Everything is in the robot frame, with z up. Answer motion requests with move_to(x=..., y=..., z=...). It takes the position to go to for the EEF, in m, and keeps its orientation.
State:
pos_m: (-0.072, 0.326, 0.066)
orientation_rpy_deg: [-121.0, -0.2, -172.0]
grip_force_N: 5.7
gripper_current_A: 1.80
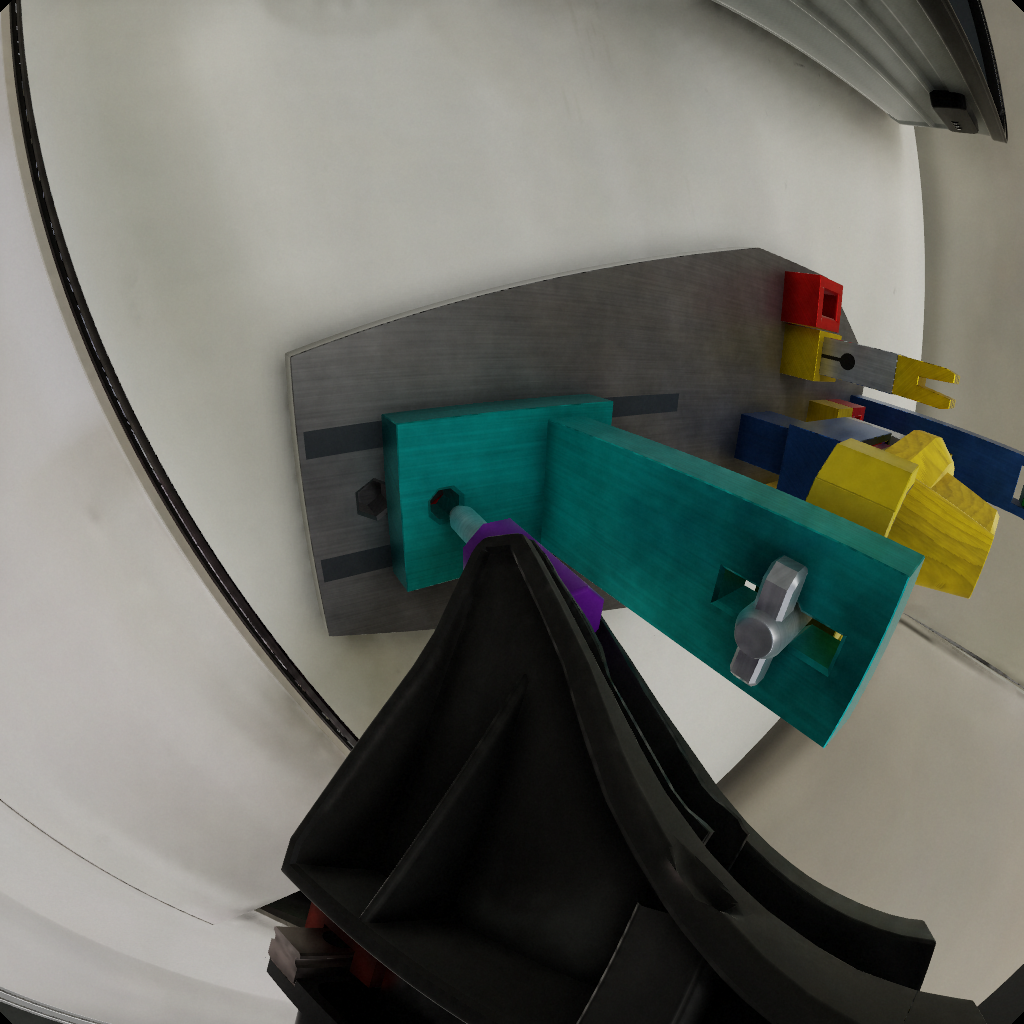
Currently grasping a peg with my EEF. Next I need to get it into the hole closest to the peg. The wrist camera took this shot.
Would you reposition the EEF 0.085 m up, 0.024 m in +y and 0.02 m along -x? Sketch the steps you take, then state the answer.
Now at (-0.072, 0.326, 0.066)
Move by (-0.020, 0.024, 0.085)
x: -0.072 - 0.020 = -0.092
y: 0.326 + 0.024 = 0.350
z: 0.066 + 0.085 = 0.151
Answer: move_to(x=-0.092, y=0.350, z=0.151)
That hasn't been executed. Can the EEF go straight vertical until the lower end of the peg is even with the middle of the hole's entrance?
move_to(x=-0.072, y=0.326, z=0.064)
